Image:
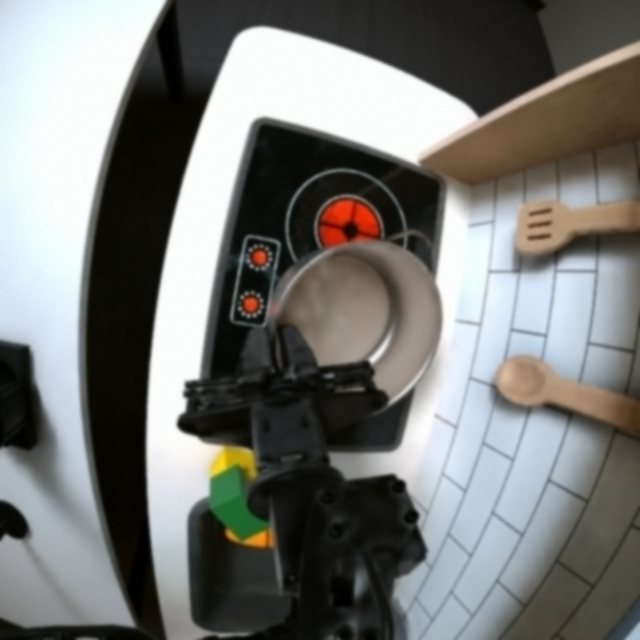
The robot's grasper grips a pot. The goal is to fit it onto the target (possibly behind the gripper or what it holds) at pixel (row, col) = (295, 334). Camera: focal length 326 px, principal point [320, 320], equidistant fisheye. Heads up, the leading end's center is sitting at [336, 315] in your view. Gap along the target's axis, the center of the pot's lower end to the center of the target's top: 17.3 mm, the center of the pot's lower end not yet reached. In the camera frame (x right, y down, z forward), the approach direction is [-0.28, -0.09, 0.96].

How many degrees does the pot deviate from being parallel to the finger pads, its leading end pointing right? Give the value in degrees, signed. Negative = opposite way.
-7.7
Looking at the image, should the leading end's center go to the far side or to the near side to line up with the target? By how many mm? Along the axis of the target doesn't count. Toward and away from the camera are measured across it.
1 mm to the far side
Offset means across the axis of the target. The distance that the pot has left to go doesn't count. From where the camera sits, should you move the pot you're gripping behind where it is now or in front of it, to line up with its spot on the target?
Behind
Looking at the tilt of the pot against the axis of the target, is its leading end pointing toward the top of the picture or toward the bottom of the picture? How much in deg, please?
10.9° up
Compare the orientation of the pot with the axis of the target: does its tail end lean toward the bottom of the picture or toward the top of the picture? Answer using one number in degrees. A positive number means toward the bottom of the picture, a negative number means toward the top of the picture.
+10.9
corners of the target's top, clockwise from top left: [260, 122], [440, 181], [393, 446], [203, 436]
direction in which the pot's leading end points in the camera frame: [-0.32, -0.29, 0.90]
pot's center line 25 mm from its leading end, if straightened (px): [348, 318]
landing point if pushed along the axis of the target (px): [329, 313]
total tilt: 11.6°
